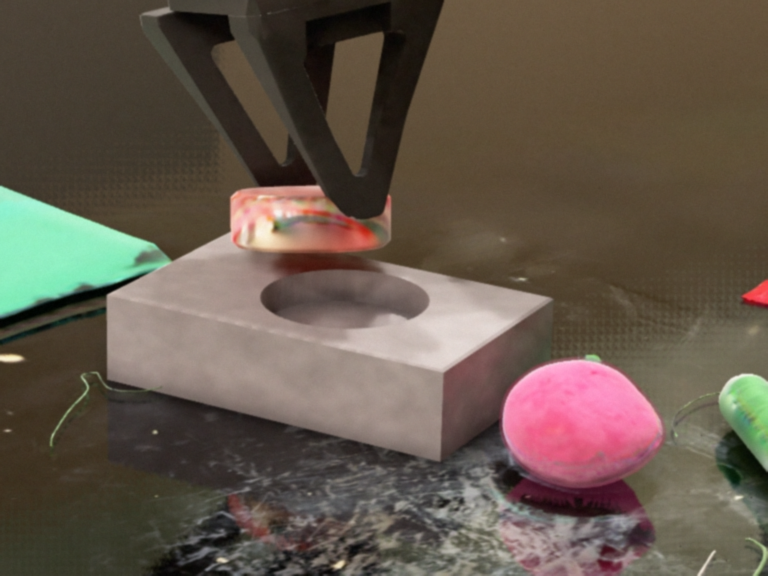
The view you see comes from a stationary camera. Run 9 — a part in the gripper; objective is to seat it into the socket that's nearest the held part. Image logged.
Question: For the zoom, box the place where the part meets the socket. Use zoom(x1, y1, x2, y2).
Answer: zoom(160, 120, 540, 500)
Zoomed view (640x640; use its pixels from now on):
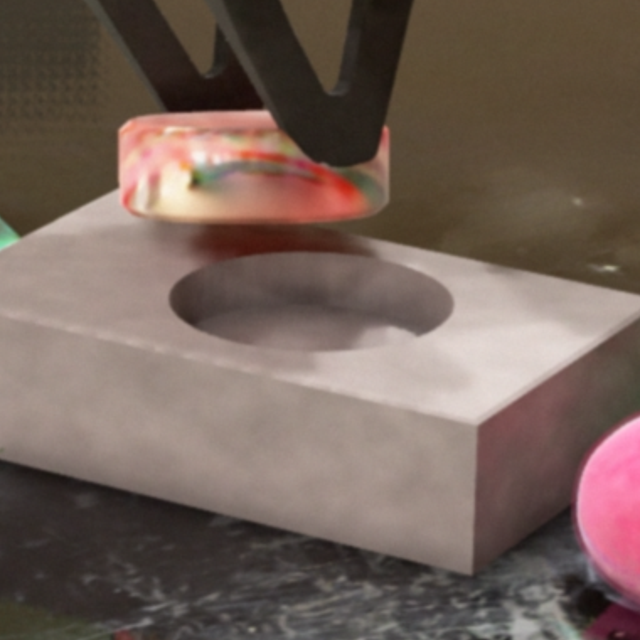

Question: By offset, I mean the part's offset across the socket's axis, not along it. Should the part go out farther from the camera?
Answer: No

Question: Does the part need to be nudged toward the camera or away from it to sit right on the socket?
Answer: Toward it

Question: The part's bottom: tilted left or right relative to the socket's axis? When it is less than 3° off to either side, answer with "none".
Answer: none

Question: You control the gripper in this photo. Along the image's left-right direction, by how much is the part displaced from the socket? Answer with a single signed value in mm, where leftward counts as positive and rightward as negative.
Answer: +11.4 mm

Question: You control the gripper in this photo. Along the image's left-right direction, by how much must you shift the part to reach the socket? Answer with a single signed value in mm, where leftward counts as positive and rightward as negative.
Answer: -11.4 mm

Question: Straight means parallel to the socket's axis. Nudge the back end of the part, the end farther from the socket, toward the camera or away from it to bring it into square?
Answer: Toward the camera

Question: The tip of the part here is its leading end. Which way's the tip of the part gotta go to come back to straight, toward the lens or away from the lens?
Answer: Away
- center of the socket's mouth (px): (311, 300)
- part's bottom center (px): (254, 212)
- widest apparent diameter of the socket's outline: 285 px
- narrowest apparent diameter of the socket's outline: 99 px
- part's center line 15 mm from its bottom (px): (253, 135)
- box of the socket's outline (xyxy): [168, 251, 453, 351]
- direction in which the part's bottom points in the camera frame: [0.00, 0.99, 0.11]
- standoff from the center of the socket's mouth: 9.3 mm
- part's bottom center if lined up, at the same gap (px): (312, 254)
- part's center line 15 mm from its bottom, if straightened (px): (255, 139)
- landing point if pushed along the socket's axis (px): (253, 257)
